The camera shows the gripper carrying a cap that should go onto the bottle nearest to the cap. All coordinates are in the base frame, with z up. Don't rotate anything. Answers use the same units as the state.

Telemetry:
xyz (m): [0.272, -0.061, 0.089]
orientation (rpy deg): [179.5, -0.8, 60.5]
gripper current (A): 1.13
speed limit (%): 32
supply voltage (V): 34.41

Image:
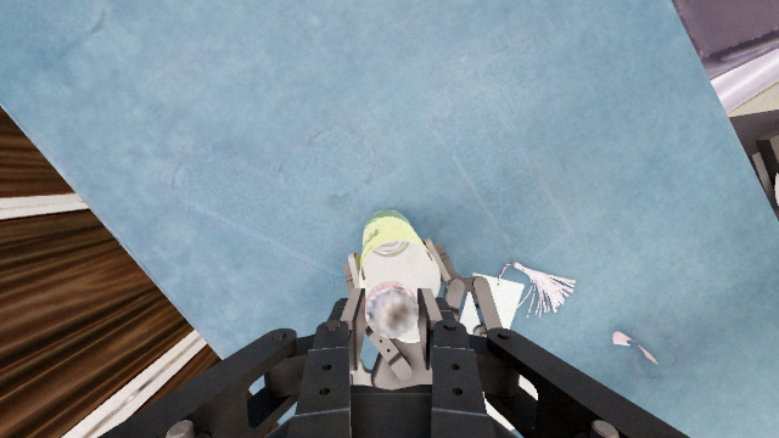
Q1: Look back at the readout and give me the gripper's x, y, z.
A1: [0.272, -0.061, 0.089]
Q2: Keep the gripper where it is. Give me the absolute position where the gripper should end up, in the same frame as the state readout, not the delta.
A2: [0.272, -0.061, 0.089]
